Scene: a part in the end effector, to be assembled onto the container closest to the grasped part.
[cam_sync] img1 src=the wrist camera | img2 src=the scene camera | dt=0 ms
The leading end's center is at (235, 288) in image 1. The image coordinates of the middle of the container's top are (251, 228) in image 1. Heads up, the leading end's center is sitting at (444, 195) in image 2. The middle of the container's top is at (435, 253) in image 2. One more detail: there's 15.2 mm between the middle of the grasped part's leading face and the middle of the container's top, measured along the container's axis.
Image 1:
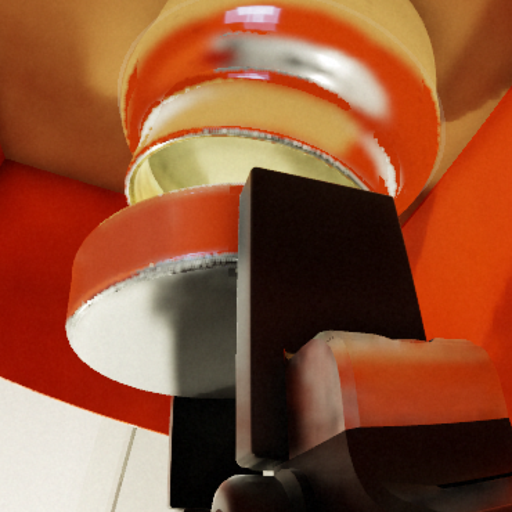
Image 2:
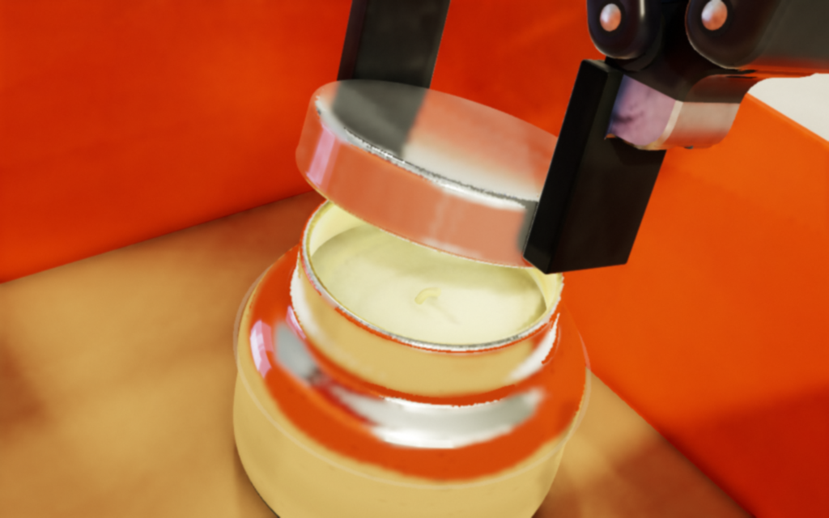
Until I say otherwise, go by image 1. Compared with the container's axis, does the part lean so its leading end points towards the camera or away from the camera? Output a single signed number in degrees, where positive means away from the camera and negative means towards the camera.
6

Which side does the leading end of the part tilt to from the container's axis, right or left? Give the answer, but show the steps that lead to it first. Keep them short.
Leading end at (235, 288)
10 mm back along its center line: (238, 334)
If it were straight, that would be at (223, 335)
The difference has a component of 14.2 px right
At about 5.33 px/mm, that's 14.2 / 5.33 = 2.7 mm
Its rear end leans asin(2.7 / 10) = 16° that way, so its leading end points left
=> left

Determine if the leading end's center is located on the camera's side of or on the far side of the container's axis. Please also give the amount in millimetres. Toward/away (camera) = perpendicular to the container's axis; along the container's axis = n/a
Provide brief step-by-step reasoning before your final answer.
Image 1: leading end at (235, 288), container at (251, 228)
Image 2: leading end at (444, 195), container at (435, 253)
Let g be the gap along the axis, d the offset away from image 1's camera, and s the offset to the right in image 1
s ≈ -0.3 mm
In image 1 it looks 12.5 mm out along the axis: 0.85 g + 0.53 d = 12.5
In image 2 it looks 12.2 mm out along the axis: 0.79 g - 0.4 d + 0.47 s = 12.2
Solving: g = 15.2 mm, d = -0.8 mm
=> camera's side, 0.8 mm
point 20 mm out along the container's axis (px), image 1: (230, 312)
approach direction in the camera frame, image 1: [0.17, -0.79, 0.59]
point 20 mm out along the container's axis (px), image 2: (451, 177)
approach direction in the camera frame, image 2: [-0.16, 0.77, 0.62]
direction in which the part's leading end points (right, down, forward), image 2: [-0.29, 0.87, 0.39]
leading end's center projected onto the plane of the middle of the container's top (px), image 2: (432, 251)
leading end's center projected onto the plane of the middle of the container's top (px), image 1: (250, 226)
